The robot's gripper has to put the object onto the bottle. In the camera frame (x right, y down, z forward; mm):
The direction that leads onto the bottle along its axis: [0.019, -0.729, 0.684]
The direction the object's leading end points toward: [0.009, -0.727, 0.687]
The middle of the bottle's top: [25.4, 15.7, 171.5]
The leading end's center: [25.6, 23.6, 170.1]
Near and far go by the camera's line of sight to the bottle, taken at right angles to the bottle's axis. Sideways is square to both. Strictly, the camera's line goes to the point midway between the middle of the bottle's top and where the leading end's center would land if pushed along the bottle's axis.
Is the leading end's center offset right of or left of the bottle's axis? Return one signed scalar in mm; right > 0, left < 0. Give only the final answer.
0
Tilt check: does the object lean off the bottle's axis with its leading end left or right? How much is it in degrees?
Left, 1°
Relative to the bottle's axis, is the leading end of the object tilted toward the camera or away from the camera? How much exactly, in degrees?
0°
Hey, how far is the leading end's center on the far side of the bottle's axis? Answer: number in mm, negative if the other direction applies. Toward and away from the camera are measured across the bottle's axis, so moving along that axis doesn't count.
4
